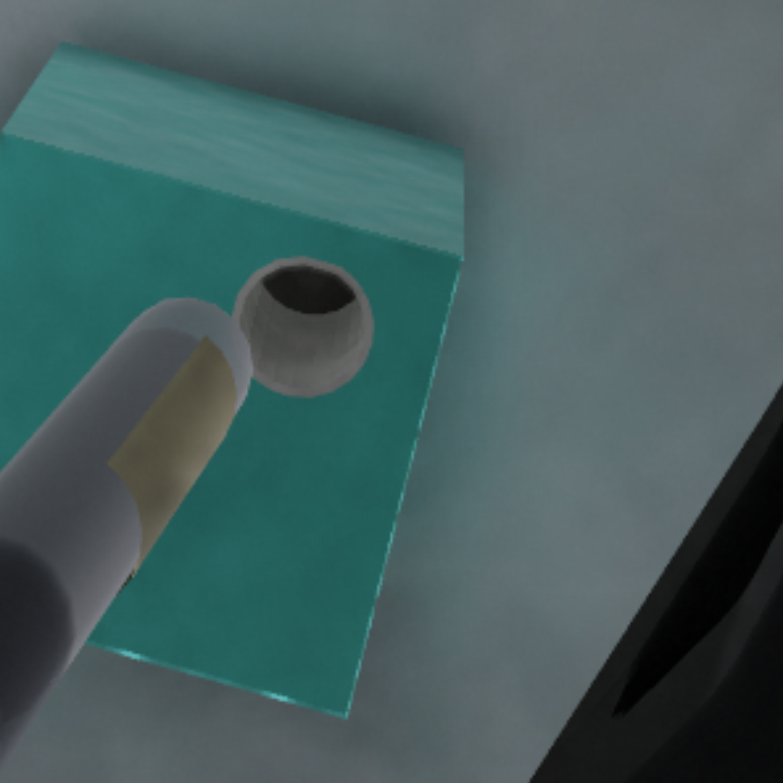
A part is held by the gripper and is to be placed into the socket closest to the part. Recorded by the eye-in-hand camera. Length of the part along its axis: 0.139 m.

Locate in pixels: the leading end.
[193, 354]

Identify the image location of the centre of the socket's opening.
[300, 325]

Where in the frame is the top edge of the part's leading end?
[194, 293]

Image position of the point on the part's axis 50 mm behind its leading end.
[35, 560]

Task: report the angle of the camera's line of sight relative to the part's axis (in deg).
17°

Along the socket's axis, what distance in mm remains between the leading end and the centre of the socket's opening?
40.2 mm

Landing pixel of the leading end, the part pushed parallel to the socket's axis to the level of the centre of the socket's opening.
[232, 223]

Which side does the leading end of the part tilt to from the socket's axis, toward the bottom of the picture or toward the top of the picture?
down

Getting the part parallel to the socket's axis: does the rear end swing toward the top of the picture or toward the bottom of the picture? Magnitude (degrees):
down, 2°

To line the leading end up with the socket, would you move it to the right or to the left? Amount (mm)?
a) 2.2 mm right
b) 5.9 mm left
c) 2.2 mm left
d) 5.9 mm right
d

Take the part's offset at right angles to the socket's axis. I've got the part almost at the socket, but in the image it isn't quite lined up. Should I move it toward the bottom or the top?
bottom

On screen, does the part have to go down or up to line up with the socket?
Down

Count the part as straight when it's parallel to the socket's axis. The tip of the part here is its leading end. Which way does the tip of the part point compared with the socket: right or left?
Right

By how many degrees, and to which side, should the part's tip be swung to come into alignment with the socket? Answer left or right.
6 degrees, left
